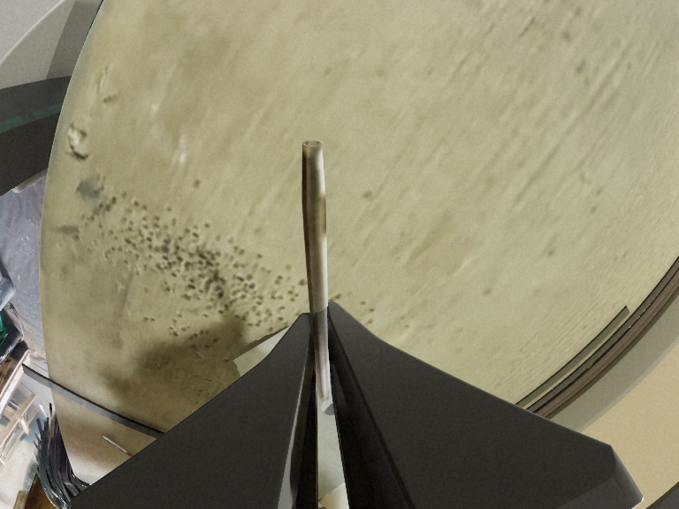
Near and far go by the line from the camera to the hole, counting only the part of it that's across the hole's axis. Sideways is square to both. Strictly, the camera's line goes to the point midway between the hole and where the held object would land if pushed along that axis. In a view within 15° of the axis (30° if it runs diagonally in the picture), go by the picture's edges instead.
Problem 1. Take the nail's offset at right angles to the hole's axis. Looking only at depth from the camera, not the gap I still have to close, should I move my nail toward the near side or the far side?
Toward the far side.
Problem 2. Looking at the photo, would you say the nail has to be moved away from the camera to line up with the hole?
Yes
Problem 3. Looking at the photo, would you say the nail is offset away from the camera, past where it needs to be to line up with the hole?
No
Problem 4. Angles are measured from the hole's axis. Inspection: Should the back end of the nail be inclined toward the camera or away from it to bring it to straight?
The back end should be inclined 11.7° away from the camera.
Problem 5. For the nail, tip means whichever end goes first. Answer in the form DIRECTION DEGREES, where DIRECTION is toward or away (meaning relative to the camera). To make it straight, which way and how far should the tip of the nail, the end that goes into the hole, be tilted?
toward 11.7
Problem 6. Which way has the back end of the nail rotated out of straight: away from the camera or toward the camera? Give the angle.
Toward the camera, 11.7°
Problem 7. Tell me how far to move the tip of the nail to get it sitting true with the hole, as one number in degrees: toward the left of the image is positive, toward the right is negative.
-9.8°
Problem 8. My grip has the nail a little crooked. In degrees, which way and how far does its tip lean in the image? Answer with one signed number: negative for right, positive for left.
9.8°
